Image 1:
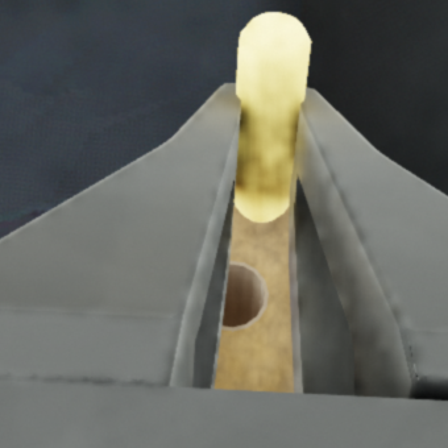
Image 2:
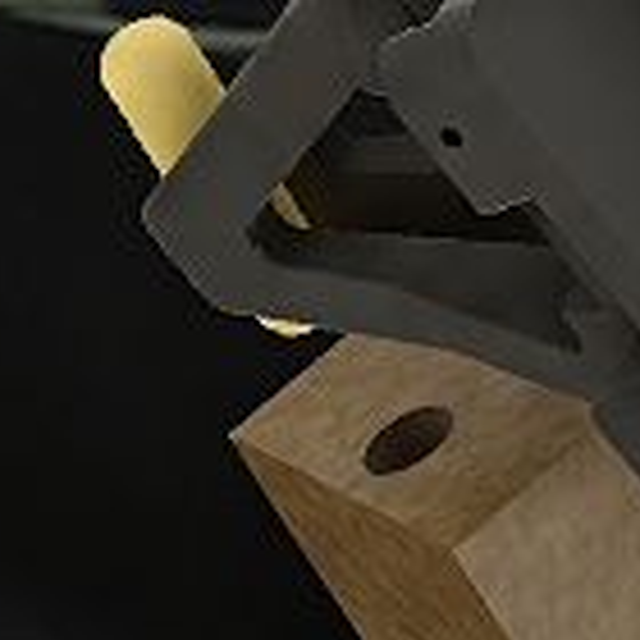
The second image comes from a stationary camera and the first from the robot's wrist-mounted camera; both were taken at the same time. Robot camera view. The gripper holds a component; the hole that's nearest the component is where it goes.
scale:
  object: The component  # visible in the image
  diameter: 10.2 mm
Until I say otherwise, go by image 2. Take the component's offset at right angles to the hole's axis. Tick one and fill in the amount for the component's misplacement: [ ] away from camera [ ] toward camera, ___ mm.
Away from camera, 7.5 mm
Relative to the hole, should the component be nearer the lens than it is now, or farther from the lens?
Nearer
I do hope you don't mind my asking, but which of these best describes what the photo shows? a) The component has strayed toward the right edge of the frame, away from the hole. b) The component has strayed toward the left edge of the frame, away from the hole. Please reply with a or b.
b
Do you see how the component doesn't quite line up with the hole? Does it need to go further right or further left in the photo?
It needs to go further right.
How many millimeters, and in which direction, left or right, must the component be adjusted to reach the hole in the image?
1.6 mm, right
